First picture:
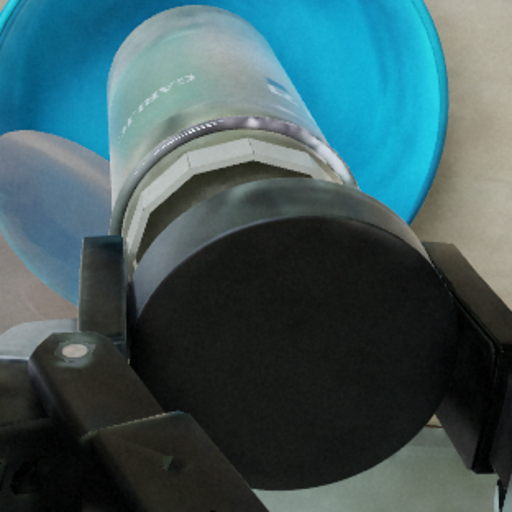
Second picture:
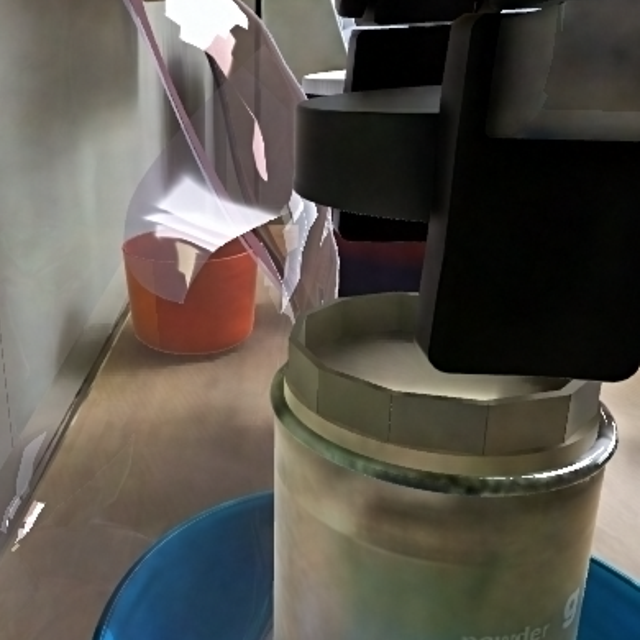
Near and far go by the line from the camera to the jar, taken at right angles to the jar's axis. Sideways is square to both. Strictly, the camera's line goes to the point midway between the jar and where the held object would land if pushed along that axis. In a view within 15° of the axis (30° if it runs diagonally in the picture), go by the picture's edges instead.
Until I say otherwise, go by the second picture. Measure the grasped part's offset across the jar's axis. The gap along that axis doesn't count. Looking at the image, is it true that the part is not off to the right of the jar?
No
